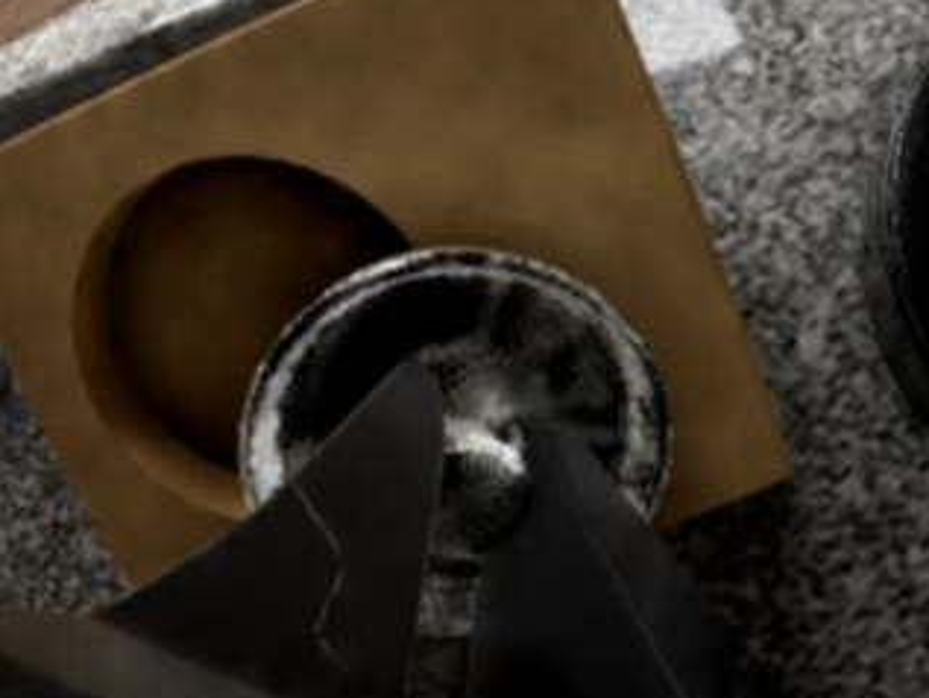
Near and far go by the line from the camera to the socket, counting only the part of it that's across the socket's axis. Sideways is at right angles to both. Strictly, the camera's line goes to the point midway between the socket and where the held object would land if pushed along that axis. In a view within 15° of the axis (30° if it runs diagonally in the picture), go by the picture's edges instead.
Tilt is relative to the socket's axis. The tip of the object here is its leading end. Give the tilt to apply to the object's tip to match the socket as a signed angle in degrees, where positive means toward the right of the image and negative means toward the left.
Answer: +8°

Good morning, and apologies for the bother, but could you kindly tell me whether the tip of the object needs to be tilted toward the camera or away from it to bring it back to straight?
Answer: Toward

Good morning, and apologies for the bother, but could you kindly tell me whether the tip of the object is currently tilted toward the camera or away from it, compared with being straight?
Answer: Away

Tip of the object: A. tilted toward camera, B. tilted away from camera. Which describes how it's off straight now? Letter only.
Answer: B

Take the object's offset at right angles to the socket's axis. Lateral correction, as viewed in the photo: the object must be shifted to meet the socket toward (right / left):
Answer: Left
